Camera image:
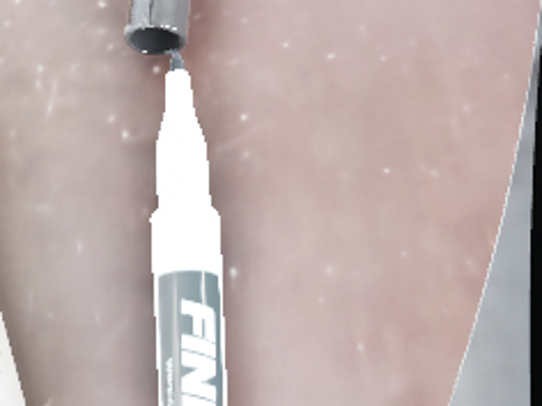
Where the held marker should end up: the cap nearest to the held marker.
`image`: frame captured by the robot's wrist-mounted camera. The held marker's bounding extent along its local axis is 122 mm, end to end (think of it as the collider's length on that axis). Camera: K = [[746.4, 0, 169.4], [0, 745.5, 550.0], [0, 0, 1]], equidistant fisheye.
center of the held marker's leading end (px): (176, 52)
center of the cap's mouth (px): (155, 41)
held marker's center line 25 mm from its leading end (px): (182, 171)
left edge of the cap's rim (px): (129, 39)
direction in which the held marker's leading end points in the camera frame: [-0.04, -1.00, -0.05]
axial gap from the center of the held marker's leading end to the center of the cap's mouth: 2.3 mm
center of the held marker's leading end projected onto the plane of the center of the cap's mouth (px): (177, 42)
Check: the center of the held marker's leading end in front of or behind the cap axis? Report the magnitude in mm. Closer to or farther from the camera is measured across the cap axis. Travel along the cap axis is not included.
0.3 mm in front
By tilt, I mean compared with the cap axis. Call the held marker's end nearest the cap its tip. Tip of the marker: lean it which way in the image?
Right
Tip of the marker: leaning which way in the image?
Left
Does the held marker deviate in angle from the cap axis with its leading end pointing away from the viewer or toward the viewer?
away
